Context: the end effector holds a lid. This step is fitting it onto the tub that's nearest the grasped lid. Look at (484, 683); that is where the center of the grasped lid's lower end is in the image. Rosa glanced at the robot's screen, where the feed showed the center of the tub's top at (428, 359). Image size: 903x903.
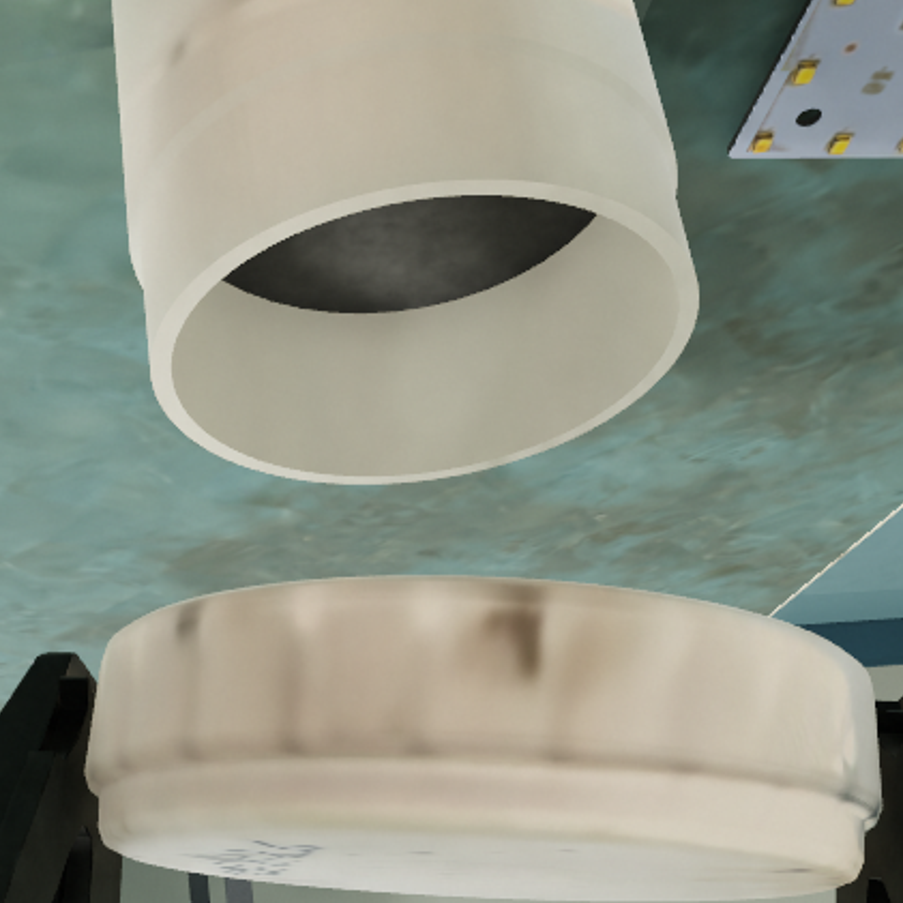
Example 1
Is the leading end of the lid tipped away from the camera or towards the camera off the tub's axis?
Towards

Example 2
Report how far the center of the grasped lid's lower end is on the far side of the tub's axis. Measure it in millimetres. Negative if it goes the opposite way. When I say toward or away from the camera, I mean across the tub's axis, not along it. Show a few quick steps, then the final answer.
Leading end at (484, 683), tub at (428, 359)
Gap along the axis ≈ 34.9 mm
Pushed straight on, it lands at (424, 331)
Its miss has a component of 28.6 px towards the camera
Scale that way ≈ 5.55 px/mm
Offset = 28.6 / 5.55 = 5.2 mm
Final answer: -5.2

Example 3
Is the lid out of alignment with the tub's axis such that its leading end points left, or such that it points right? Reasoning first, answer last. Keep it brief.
Leading end at (484, 683)
10 mm back along its center line: (479, 802)
If it were straight, that would be at (504, 799)
The difference has a component of 24.9 px left
At about 12.21 px/mm, that's 24.9 / 12.21 = 2.0 mm
Its back end leans asin(2.0 / 10) = 12° that way, so its leading end points right
Final answer: Right

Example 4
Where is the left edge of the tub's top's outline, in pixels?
(158, 406)

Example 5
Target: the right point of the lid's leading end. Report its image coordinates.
(862, 695)

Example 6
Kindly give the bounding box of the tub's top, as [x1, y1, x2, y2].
[148, 179, 696, 484]

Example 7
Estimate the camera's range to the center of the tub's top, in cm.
13.2 cm

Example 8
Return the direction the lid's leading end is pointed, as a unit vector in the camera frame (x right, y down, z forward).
[0.05, -0.96, 0.29]

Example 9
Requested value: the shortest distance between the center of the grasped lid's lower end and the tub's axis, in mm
5.2
